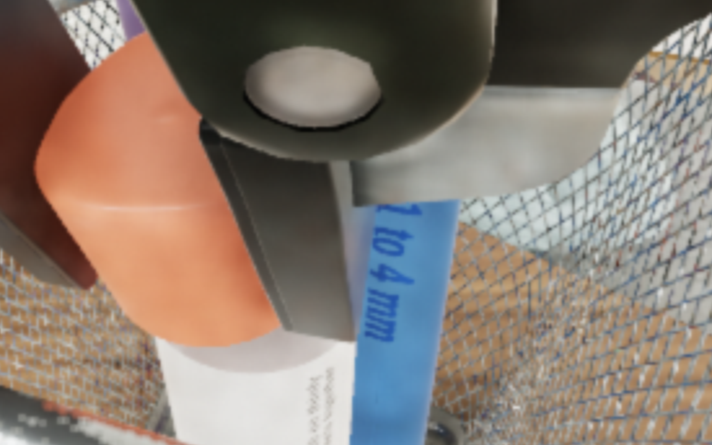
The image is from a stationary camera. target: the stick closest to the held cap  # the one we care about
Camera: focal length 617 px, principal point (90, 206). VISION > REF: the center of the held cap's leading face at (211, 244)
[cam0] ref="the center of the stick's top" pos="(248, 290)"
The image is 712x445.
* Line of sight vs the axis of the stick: 45°
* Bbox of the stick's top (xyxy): [148, 226, 358, 374]
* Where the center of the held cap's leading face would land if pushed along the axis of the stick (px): (216, 286)
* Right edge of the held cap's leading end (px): (328, 227)
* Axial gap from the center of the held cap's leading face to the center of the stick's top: 7.4 mm
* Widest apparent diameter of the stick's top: 210 px
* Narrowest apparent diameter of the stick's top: 148 px
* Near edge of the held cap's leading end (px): (224, 347)
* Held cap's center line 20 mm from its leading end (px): (175, 140)
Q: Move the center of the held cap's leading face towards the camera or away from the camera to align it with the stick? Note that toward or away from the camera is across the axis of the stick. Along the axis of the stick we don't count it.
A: Towards
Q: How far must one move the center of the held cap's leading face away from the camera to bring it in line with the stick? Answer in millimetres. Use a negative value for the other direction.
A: -1.3
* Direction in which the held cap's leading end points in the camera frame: [0.33, 0.58, 0.75]
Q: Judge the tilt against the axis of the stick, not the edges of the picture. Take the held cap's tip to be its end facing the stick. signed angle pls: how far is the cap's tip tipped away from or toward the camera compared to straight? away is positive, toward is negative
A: +16°
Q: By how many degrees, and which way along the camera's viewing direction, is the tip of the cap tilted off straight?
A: 16° away from the camera
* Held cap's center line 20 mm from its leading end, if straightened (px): (194, 104)
